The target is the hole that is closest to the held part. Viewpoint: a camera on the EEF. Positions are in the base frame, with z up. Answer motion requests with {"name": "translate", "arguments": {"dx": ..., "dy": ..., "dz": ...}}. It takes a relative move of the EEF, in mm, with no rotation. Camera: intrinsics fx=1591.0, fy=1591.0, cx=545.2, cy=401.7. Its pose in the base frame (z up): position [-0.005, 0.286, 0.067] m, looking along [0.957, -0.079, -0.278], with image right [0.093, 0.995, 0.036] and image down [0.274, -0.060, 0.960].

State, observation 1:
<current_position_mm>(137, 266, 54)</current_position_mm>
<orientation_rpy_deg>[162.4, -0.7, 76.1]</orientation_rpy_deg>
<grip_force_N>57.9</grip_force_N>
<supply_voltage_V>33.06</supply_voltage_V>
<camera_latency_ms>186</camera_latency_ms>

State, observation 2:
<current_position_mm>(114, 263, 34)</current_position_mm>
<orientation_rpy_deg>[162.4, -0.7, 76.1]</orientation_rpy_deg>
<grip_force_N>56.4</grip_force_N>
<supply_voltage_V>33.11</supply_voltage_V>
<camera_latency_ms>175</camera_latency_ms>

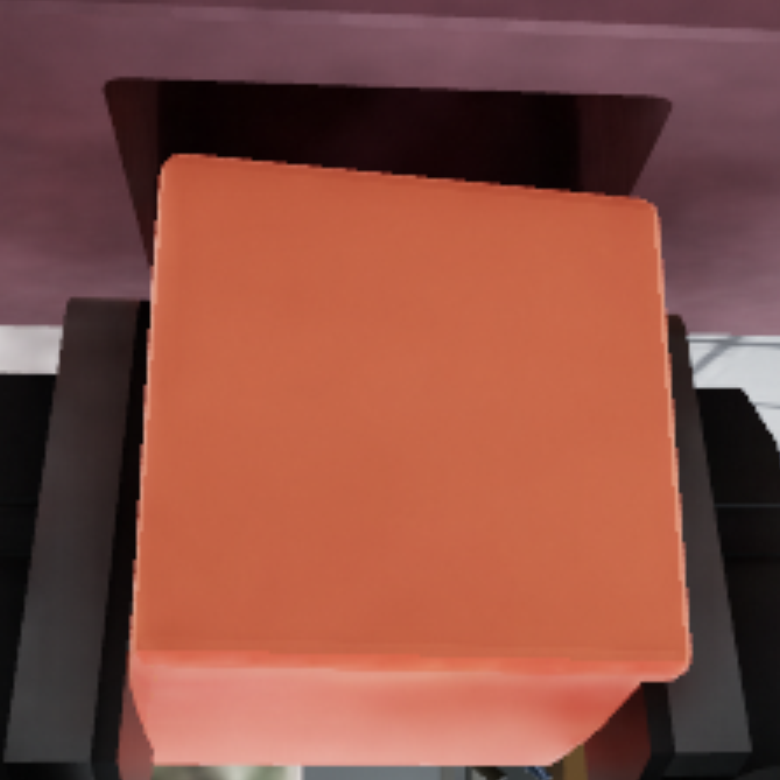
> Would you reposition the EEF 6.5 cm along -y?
{"name": "translate", "arguments": {"dx": 0, "dy": -65, "dz": 0}}
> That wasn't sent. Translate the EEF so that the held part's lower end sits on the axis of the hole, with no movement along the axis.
{"name": "translate", "arguments": {"dx": -2, "dy": 1, "dz": 0}}
